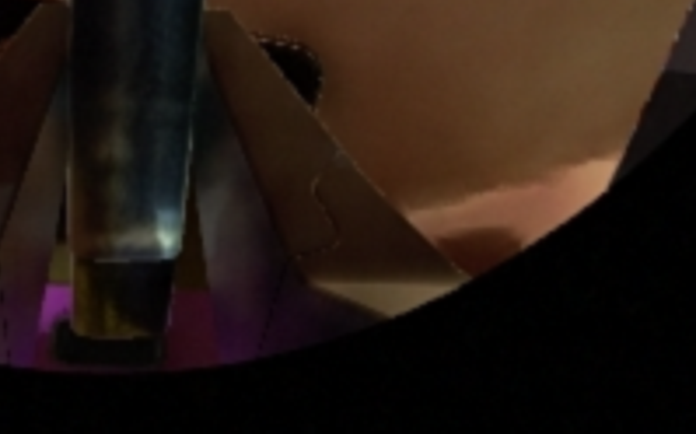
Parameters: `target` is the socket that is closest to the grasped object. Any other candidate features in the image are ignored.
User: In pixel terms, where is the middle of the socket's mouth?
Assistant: (107, 341)

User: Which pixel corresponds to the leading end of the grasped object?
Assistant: (119, 322)

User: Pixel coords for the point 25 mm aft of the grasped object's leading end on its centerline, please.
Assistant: (125, 195)

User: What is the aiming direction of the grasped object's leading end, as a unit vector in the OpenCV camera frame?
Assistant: [-0.05, 0.78, 0.62]

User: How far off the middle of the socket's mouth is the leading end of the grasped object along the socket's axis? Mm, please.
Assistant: 6 mm

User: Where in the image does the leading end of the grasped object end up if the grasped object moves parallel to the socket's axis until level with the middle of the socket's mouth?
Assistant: (118, 350)

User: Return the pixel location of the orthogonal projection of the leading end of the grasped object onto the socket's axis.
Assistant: (108, 313)

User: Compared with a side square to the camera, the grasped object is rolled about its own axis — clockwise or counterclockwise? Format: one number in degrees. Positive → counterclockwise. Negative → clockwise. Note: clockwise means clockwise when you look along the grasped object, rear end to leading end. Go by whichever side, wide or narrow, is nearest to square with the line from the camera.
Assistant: 5

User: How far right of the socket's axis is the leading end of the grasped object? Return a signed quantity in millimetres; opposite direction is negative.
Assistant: 2

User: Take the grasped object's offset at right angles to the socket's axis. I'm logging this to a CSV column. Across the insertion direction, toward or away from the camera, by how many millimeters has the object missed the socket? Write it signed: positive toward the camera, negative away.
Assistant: 2

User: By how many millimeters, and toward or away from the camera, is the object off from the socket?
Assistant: 2 mm toward the camera.

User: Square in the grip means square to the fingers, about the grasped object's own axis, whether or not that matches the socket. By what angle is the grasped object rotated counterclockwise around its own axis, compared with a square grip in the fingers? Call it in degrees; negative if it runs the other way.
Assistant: 3

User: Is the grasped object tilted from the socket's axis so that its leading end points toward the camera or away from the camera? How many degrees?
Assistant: toward, 1 degree

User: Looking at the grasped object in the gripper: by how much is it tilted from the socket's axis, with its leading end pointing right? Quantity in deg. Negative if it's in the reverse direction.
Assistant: 0
